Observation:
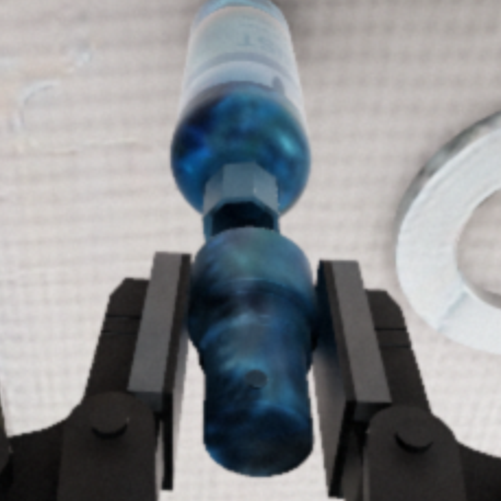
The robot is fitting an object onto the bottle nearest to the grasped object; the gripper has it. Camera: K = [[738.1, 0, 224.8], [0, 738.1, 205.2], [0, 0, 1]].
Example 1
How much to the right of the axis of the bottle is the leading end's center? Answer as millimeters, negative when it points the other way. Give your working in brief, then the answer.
Leading end at [251, 274], bottle at [241, 230]
Gap along the axis ≈ 23.9 mm
Pushed straight on, it lands at [250, 211]
Its miss has a component of 9.5 px to the right
Scale that way ≈ 4.34 px/mm
Offset = 9.5 / 4.34 = 2.2 mm
=> 2.2

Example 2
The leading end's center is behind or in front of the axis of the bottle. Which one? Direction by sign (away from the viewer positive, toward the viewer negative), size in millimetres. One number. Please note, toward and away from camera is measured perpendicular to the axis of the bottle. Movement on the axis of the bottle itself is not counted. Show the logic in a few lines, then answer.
Leading end at [251, 274], bottle at [241, 230]
Gap along the axis ≈ 23.9 mm
Pushed straight on, it lands at [250, 211]
Its miss has a component of 18.9 px toward the viewer
Scale that way ≈ 3.66 px/mm
Offset = 18.9 / 3.66 = 5.2 mm
=> -5.2
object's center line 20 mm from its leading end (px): [251, 343]
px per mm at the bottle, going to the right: 4.3
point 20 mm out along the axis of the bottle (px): [241, 283]
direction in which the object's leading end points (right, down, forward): [0.03, -0.54, 0.84]
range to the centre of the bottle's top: 17.2 cm
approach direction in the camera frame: [0.02, -0.52, 0.85]
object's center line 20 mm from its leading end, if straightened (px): [253, 341]
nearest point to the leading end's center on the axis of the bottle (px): [241, 294]
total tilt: 1 deg
